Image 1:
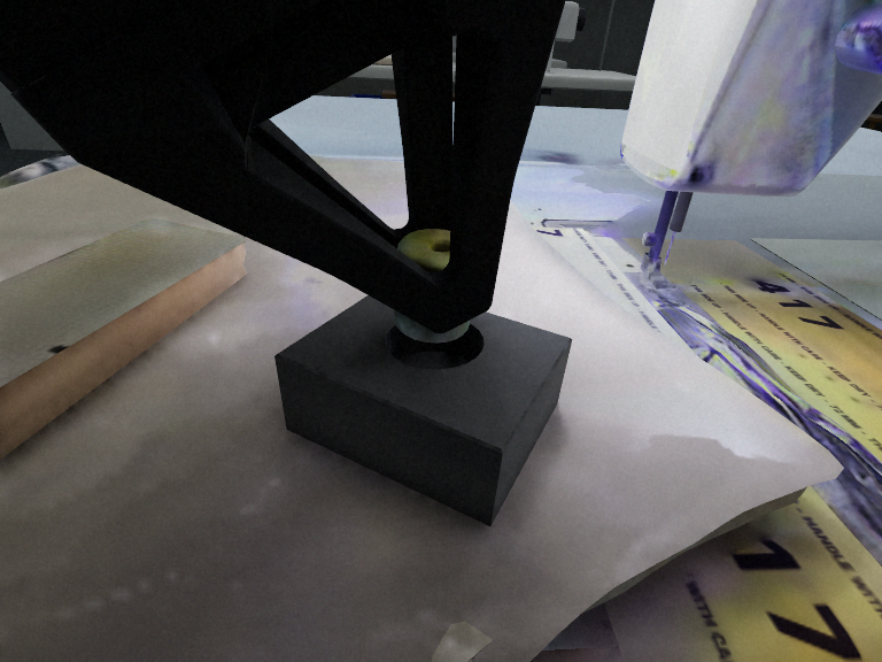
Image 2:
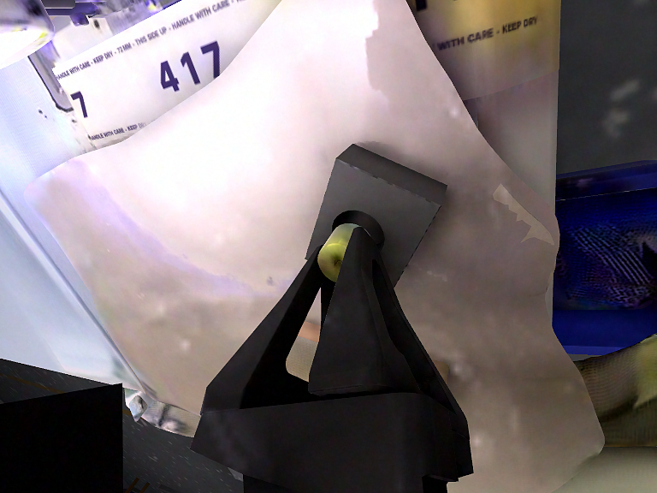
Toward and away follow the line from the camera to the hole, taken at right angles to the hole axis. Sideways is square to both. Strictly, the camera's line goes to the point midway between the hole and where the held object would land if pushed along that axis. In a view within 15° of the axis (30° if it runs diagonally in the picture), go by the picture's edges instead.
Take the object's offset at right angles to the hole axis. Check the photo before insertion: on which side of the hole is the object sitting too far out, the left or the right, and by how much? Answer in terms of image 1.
The left, 1.1 mm
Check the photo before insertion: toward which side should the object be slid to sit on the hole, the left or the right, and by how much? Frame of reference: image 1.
The right, 1.1 mm
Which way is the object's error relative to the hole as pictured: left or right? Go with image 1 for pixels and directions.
Left
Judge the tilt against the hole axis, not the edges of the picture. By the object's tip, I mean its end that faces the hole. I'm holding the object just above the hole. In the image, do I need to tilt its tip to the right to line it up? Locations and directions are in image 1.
Yes
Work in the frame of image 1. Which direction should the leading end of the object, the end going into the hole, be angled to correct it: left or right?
right
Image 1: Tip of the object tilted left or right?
Left
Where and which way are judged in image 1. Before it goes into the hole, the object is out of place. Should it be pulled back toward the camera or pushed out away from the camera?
Pulled back
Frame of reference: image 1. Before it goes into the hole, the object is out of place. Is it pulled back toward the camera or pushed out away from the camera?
Pushed out
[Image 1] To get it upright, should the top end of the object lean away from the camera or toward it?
away
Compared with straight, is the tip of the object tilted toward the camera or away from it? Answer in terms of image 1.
The tip is tilted 5° away from the camera.
